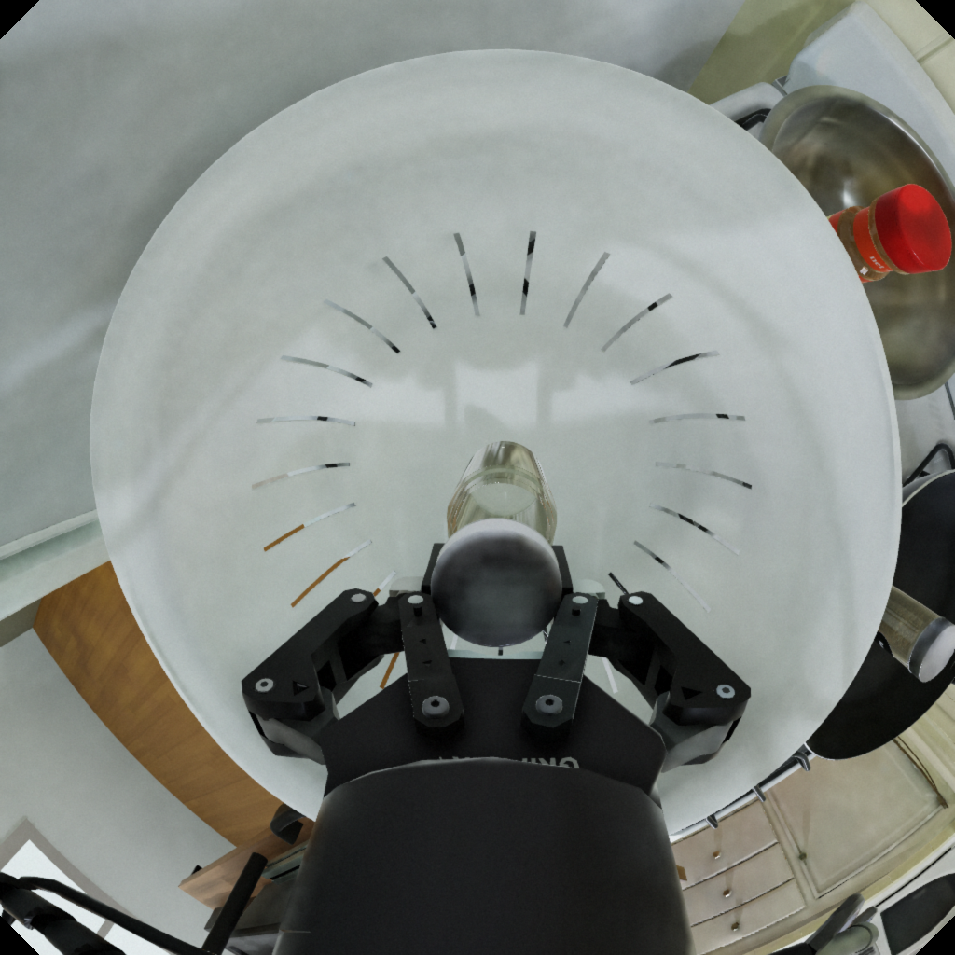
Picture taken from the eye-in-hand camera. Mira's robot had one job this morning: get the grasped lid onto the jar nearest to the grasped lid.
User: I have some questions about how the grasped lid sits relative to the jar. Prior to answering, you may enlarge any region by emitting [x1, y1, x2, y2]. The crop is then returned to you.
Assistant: [390, 470, 650, 730]
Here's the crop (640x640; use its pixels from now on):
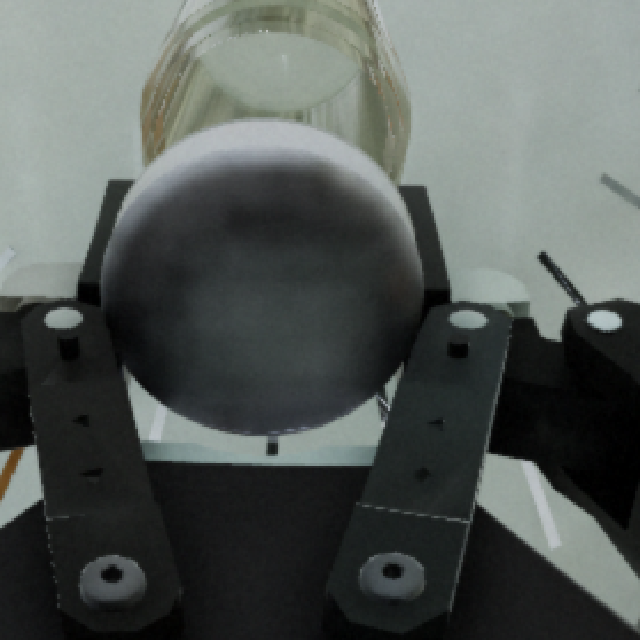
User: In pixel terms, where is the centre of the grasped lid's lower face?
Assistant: (263, 262)
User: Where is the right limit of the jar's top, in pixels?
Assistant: (406, 159)
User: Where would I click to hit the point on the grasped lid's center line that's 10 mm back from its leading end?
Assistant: (261, 290)
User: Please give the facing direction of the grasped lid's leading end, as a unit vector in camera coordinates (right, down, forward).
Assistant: [0.06, -0.18, 0.98]
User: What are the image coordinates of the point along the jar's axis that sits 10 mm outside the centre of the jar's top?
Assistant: (271, 174)
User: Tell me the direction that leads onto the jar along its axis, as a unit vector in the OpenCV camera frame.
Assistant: [0.07, -0.20, 0.98]
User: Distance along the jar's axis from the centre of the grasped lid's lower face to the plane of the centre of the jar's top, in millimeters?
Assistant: 3 mm
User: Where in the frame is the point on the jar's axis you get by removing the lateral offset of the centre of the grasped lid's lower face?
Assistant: (272, 159)
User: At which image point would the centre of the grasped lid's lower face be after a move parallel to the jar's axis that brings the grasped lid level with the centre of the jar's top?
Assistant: (264, 252)
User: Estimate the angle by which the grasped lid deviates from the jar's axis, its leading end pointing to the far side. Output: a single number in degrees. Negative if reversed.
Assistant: 2
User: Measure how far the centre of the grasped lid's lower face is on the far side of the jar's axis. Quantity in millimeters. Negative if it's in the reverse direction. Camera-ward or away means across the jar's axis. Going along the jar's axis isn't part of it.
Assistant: 16
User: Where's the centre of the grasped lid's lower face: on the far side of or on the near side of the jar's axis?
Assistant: Far side
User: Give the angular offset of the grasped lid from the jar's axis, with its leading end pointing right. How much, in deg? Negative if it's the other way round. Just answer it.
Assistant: 0
